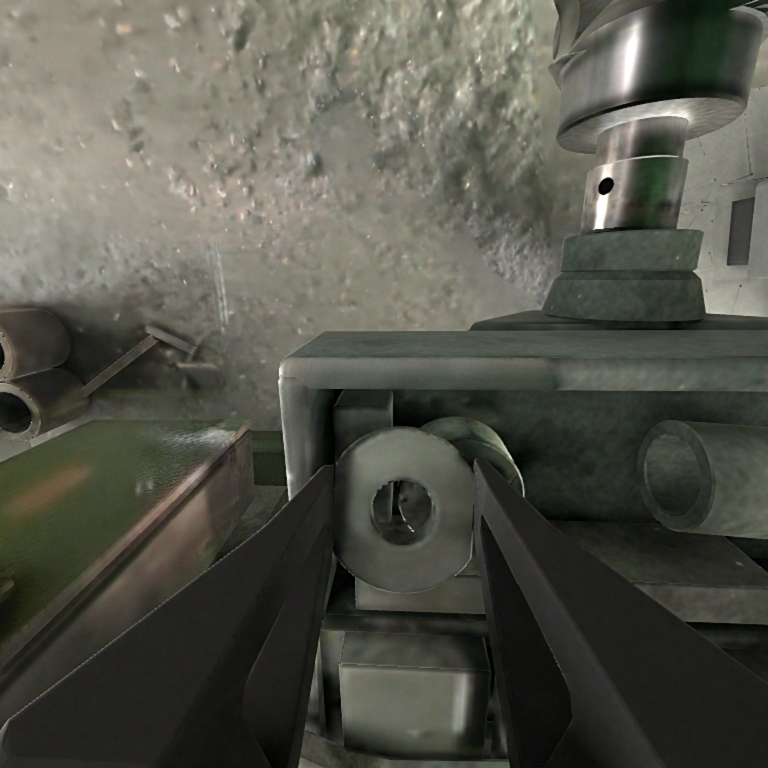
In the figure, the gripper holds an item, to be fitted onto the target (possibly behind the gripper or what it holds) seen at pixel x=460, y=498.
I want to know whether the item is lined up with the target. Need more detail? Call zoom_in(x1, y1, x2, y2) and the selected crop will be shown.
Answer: zoom_in(210, 240, 680, 710)
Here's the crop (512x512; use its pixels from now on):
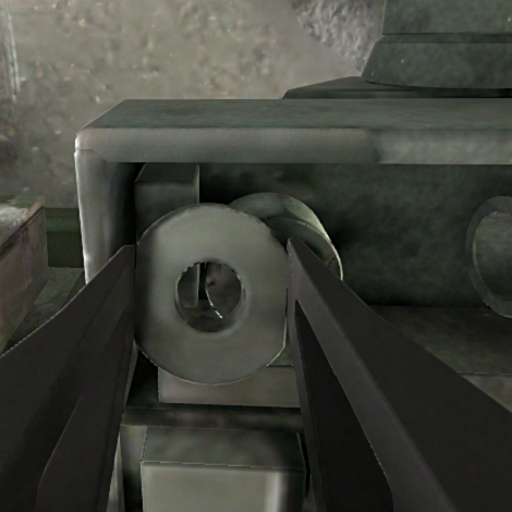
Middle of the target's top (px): (272, 281)
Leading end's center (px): (209, 287)
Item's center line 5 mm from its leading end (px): (209, 293)
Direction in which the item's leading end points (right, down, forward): [0.06, -0.01, 1.00]
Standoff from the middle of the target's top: 9 mm
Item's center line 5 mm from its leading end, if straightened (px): (209, 298)
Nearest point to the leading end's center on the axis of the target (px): (277, 300)
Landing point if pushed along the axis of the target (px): (209, 269)

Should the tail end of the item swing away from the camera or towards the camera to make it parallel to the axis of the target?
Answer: Away

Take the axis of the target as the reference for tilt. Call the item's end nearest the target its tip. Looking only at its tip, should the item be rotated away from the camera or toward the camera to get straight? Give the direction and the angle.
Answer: Toward the camera, 15°

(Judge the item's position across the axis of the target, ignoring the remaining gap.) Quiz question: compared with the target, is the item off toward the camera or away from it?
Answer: Toward it

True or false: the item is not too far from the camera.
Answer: True

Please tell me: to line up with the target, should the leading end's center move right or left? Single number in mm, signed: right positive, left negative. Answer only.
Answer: +18

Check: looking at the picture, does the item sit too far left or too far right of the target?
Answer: Too far left

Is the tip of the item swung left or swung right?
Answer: It's swung left.

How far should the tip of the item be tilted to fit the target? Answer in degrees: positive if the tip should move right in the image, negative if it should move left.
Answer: +2°
